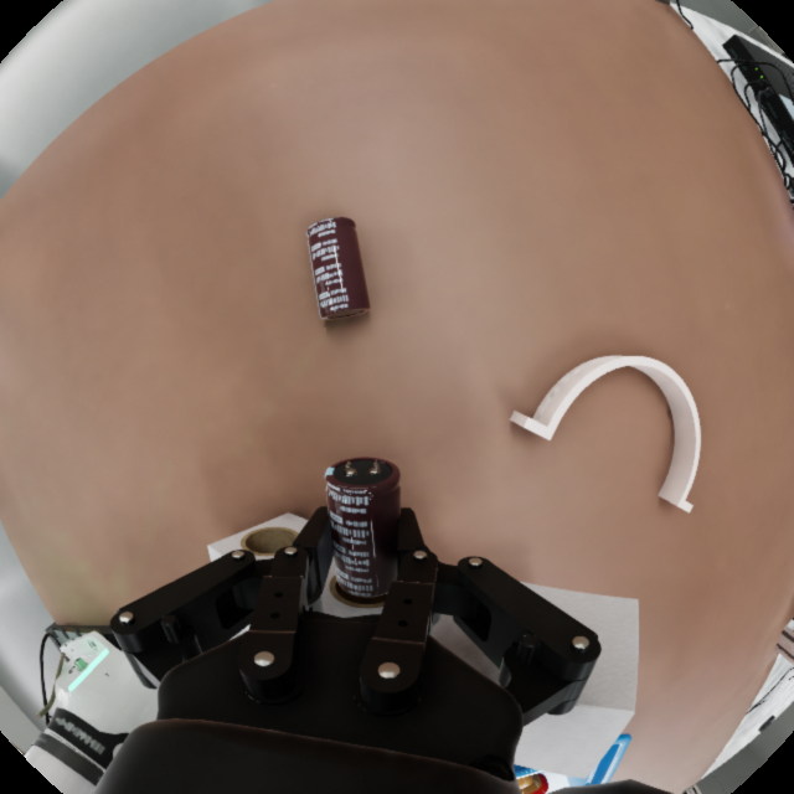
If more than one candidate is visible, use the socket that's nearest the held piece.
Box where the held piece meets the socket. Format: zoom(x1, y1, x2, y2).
zoom(260, 440, 510, 690)
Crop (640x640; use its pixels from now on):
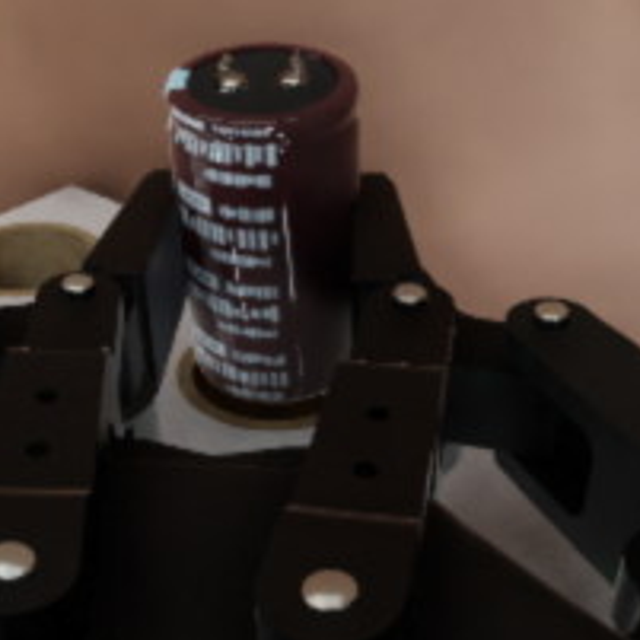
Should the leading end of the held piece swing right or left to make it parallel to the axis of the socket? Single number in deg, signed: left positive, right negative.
1
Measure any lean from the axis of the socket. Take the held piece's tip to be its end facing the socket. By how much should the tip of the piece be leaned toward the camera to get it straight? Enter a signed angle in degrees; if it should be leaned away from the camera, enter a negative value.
8°
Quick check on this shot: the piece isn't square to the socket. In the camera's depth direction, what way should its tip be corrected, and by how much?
Toward the camera, 8°
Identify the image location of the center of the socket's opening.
[277, 369]
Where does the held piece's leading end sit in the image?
[277, 348]
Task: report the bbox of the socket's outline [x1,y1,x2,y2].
[192, 324, 362, 420]
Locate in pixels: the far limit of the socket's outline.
[274, 324]
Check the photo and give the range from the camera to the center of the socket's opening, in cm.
19.1 cm
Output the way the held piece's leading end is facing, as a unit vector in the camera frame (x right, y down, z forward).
[0.01, 0.97, 0.24]
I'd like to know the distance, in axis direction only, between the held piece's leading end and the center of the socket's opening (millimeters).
5.2
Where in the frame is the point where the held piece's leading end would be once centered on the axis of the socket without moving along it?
[276, 348]
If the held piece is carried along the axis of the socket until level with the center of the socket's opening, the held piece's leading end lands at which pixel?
[278, 369]
